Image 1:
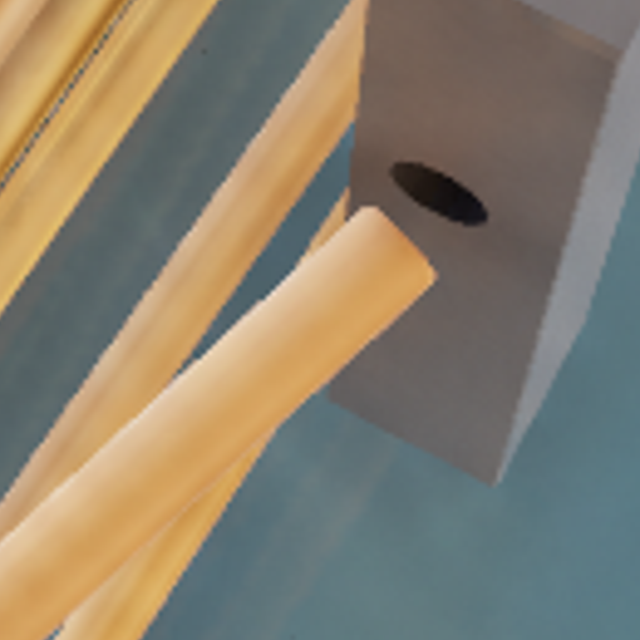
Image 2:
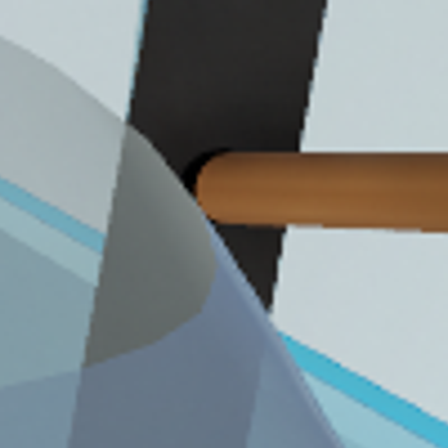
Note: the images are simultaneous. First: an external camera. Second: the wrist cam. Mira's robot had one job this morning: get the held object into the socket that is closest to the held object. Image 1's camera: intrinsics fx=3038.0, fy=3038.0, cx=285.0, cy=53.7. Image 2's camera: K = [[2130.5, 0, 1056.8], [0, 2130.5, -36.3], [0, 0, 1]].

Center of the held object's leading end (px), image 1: [403, 240]
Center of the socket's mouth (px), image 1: [439, 193]
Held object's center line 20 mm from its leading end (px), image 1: [193, 433]
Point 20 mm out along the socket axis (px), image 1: [304, 432]
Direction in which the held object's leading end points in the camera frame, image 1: [0.74, -0.67, 0.10]
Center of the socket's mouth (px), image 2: [220, 186]
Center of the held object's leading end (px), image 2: [229, 188]
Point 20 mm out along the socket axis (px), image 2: [224, 223]
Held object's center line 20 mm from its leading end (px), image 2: [315, 190]
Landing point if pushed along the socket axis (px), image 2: [228, 181]
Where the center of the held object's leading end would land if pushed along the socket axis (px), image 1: [430, 193]
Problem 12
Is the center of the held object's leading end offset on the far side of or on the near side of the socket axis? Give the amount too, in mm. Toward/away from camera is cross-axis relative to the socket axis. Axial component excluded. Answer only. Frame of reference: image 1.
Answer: 0.7 mm to the far side
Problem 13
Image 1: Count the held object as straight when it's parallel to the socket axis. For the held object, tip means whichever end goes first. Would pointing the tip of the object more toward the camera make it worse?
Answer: Yes
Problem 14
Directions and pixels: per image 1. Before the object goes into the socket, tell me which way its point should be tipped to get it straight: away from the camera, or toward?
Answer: Away
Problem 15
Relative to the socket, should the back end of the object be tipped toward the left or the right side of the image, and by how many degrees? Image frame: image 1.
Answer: Toward the right side, 18 degrees
